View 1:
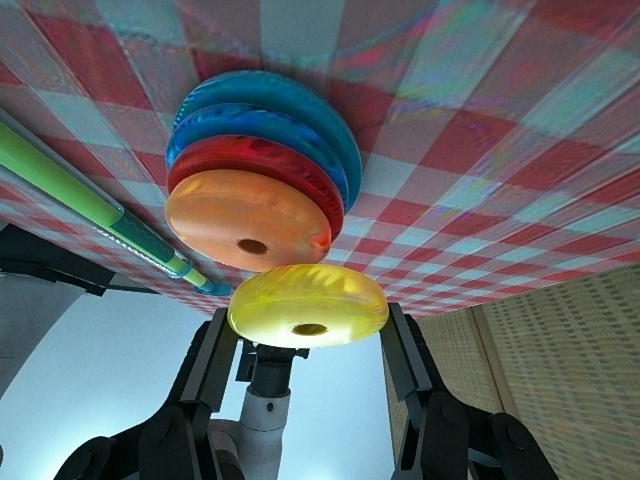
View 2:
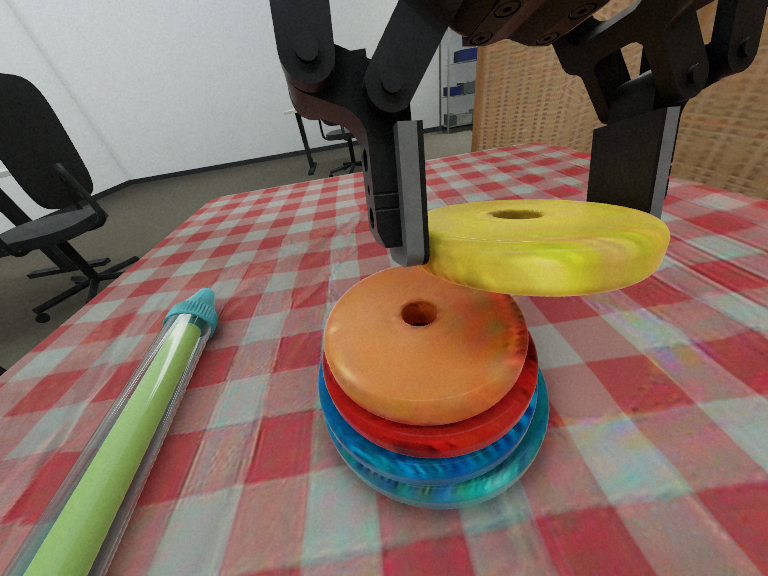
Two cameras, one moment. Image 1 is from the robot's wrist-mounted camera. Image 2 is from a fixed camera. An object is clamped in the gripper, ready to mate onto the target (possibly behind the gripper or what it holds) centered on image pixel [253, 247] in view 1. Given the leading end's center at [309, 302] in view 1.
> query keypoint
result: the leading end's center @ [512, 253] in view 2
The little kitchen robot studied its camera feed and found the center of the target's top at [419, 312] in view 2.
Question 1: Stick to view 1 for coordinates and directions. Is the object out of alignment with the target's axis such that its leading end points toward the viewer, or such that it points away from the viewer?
Away

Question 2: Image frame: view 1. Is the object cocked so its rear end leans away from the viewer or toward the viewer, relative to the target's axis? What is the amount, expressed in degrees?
Toward, 12.3°

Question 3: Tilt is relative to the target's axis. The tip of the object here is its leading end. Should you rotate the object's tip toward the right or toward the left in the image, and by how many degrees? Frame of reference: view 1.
Toward the right, 3.4°

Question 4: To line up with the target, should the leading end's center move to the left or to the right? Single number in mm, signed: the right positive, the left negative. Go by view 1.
-35.9

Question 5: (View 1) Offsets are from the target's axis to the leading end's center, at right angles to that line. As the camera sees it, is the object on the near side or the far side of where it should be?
the far side

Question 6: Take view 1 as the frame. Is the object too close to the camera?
No.
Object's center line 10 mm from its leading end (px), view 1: [309, 321]
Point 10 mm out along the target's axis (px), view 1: [248, 263]
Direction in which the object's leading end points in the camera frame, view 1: [-0.04, -0.74, 0.67]
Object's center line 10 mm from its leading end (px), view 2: [515, 226]
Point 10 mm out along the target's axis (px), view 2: [418, 295]
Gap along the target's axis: 25.5 mm
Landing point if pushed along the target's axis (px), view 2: [503, 304]
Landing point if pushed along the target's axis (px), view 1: [314, 259]

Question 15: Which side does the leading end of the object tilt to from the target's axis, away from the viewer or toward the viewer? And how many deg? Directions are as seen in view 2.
Toward, 12.8°

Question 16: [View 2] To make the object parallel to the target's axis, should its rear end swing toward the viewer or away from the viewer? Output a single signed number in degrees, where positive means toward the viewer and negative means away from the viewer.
+12.8
